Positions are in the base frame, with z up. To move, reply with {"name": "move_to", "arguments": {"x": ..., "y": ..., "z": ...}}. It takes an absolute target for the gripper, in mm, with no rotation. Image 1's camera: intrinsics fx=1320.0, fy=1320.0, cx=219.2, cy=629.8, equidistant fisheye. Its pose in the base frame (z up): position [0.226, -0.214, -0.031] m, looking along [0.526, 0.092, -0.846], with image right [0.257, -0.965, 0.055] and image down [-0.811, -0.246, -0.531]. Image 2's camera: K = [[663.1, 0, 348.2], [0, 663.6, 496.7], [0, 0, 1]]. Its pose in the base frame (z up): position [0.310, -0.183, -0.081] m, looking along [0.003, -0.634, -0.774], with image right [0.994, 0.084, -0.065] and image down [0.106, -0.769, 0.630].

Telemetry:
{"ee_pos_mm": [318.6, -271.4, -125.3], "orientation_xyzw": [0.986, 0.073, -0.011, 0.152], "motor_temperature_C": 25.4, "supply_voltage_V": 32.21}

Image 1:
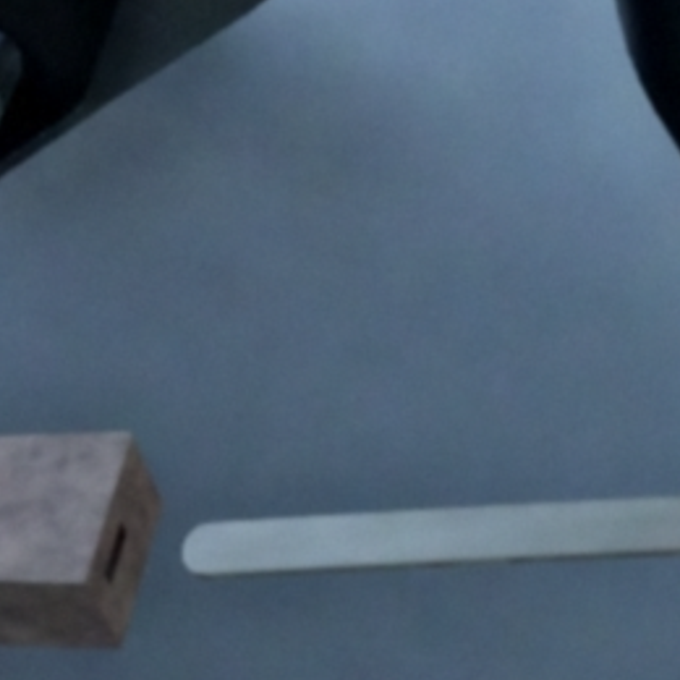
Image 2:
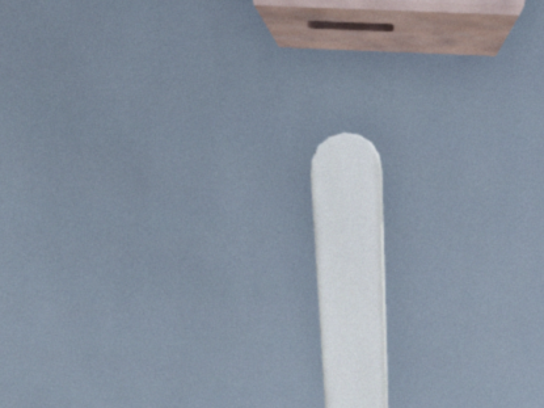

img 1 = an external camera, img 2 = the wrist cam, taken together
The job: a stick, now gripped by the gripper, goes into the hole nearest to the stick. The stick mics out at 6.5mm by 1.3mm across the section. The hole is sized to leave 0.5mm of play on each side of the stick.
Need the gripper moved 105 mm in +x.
{"name": "move_to", "arguments": {"x": 423.6, "y": -271.4, "z": -125.3}}

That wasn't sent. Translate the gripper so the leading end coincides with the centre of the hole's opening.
{"name": "move_to", "arguments": {"x": 318.3, "y": -263.8, "z": -128.2}}

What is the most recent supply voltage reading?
32.21 V
